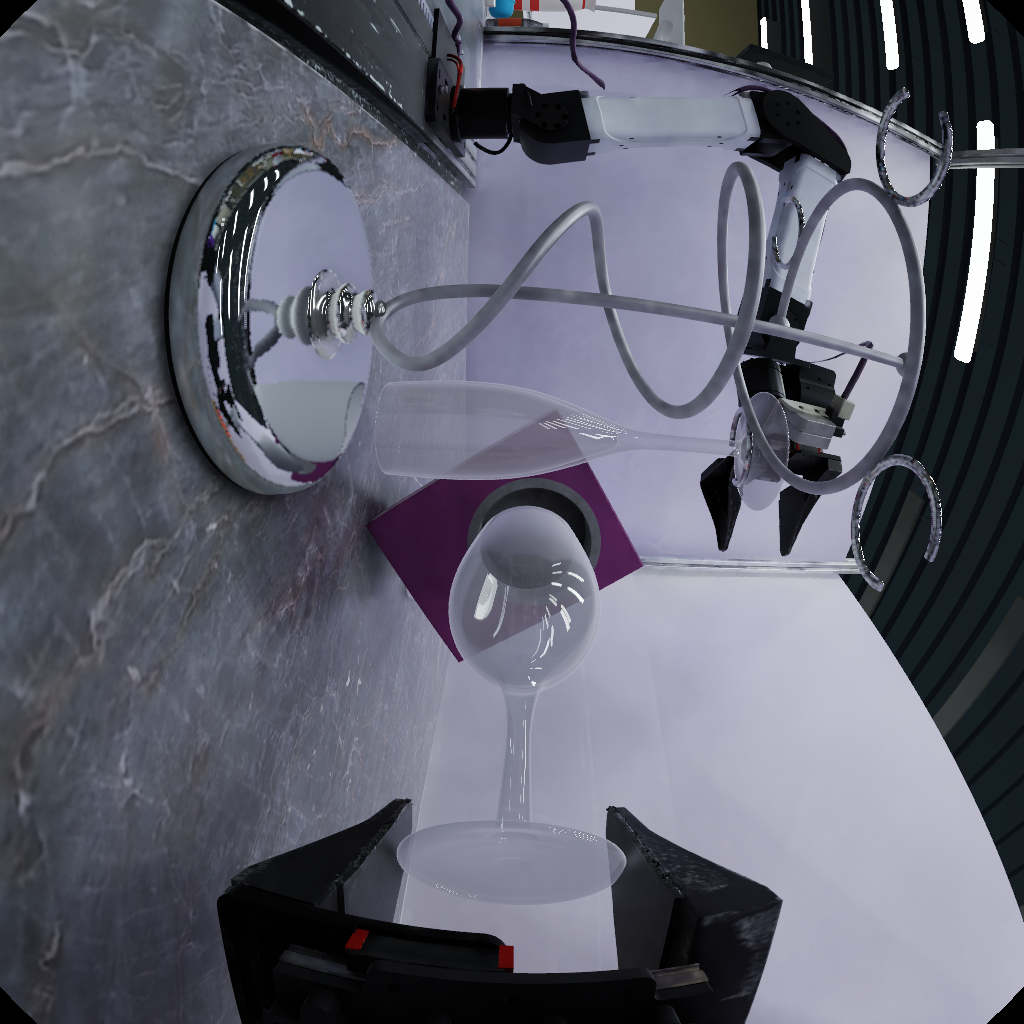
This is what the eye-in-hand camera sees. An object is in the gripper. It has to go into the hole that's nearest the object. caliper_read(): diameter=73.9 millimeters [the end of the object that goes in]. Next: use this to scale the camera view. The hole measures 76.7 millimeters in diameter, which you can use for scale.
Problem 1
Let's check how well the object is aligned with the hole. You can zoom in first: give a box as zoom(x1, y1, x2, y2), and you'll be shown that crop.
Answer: zoom(270, 370, 880, 980)
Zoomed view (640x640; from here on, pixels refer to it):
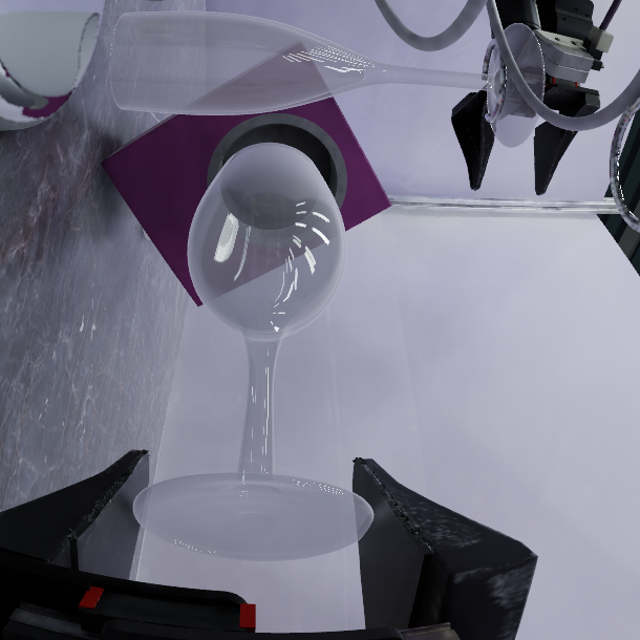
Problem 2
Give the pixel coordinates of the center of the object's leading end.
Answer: (269, 189)
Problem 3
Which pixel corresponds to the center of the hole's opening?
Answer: (277, 183)
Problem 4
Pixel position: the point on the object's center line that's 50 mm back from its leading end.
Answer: (267, 240)
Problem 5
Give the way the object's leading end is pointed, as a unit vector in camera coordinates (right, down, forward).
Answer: [0.05, -0.45, 0.89]
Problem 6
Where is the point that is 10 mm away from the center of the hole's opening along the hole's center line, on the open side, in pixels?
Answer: (277, 187)
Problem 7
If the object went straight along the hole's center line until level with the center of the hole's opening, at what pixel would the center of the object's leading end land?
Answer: (270, 177)
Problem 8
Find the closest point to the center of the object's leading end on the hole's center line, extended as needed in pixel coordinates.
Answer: (277, 195)
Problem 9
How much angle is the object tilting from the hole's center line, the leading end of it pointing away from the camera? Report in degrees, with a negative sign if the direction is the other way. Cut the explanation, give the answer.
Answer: -14
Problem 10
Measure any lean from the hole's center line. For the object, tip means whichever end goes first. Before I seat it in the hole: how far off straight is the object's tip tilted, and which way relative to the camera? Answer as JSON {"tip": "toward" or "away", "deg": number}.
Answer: {"tip": "toward", "deg": 14}
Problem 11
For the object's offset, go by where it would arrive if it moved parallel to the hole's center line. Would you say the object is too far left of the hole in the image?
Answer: Yes
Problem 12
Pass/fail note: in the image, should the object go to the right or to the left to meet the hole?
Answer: To the right
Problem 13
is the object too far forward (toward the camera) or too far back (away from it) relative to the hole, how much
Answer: too far forward, 4.0 mm
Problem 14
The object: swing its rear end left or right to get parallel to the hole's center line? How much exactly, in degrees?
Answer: right, 1°
